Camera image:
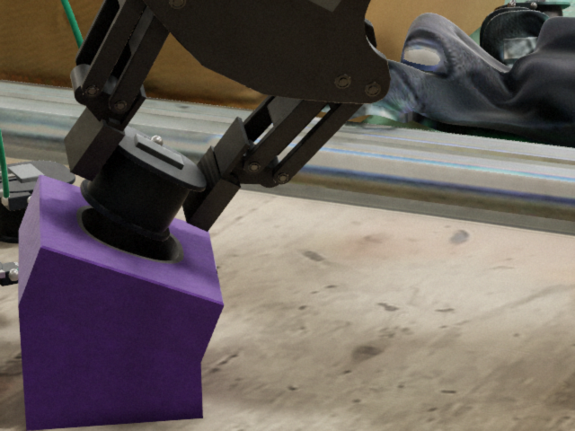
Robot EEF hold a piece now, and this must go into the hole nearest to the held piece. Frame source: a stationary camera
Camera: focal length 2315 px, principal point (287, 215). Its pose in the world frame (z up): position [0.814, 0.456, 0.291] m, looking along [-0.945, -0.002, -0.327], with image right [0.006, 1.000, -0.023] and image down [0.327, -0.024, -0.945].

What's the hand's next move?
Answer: Swing the piece's back end 9° left and 4° toward the camera, pivoting on its leading end. Move the piece 4.4 mm right and 1.4 mm toward the camera. Then push it straight in.
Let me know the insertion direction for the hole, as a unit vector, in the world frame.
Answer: [0.00, -0.38, -0.92]
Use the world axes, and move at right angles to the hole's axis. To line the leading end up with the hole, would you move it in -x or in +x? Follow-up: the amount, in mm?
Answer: +x, 1.7 mm
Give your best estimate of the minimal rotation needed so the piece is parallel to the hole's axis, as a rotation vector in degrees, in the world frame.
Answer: [9, 4, -1]
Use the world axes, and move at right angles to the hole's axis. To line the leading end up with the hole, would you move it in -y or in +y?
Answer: +y
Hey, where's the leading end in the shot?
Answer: (123, 212)
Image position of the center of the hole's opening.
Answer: (130, 234)
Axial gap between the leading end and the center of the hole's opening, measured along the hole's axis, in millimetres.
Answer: 5.5 mm
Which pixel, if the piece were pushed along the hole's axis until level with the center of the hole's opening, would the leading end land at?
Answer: (117, 227)
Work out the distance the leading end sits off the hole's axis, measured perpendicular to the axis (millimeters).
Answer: 4.6 mm
